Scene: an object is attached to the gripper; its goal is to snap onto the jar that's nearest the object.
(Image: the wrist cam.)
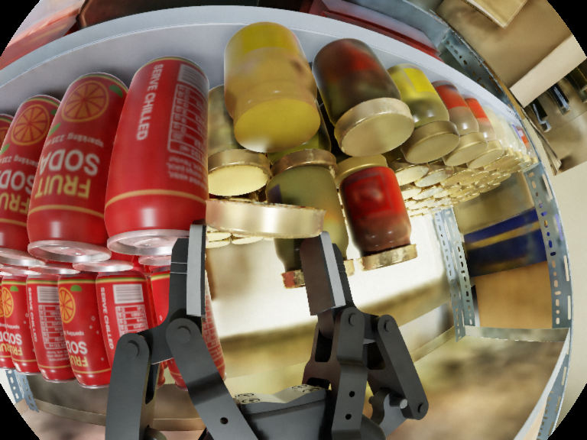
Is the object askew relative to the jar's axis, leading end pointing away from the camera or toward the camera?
Toward

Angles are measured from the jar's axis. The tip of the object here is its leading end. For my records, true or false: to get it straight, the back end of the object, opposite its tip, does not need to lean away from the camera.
True

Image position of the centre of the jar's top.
(277, 129)

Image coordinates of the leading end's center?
(265, 203)

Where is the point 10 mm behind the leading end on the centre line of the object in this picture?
(263, 226)

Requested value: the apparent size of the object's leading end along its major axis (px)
122

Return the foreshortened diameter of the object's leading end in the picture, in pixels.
2

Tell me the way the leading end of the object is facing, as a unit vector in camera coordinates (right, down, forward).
[0.09, -0.99, -0.08]

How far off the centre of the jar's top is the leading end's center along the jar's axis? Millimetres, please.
38 mm

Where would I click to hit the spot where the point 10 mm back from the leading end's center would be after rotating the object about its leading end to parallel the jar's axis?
(269, 226)

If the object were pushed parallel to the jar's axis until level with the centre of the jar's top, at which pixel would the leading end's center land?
(255, 131)

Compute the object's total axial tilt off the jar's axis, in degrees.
24.7
